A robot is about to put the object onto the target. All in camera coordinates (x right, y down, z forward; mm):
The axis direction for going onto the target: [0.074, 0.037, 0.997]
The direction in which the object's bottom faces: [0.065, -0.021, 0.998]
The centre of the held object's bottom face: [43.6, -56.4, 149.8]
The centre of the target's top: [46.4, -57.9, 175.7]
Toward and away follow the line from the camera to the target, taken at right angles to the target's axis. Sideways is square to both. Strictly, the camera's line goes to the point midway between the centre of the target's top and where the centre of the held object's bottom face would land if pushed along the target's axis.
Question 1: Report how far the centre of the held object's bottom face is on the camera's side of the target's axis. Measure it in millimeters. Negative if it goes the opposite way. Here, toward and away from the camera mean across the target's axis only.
2.6

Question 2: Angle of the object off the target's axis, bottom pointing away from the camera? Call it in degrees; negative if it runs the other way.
3

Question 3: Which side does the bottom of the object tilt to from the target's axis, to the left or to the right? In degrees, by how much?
2 degrees left
